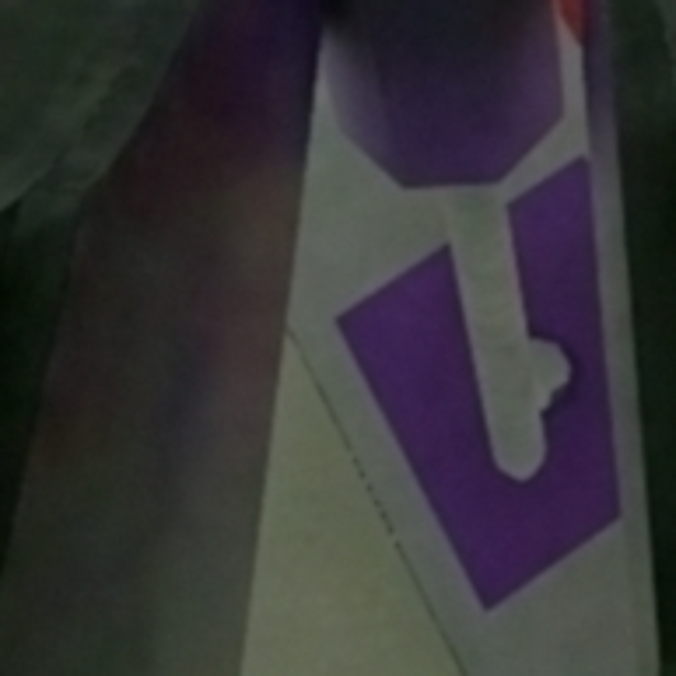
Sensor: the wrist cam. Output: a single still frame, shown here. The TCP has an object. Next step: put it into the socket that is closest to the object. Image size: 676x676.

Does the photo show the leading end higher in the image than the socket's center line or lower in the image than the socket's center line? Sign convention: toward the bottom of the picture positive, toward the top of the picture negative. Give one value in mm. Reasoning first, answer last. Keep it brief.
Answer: Leading end at [522, 465], socket at [536, 372]
Gap along the axis ≈ 28.1 mm
Pushed straight in, it lands at [539, 472]
Its miss has a component of 100.0 px toward the bottom of the picture
Scale that way ≈ 10.05 px/mm
Offset = 100.0 / 10.05 = 10.0 mm
Answer: +10.0

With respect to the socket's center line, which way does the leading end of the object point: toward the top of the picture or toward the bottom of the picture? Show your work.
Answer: Leading end at [522, 465]
50 mm back along its center line: [476, 216]
If it were straight, that would be at [478, 447]
The difference has a component of 234.2 px toward the top of the picture
At about 13.72 px/mm, that's 234.2 / 13.72 = 17.1 mm
Its back end leans asin(17.1 / 50) = 20° that way, so its leading end points toward the bottom of the picture
Answer: Down

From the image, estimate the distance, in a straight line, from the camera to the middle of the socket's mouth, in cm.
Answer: 25.9 cm
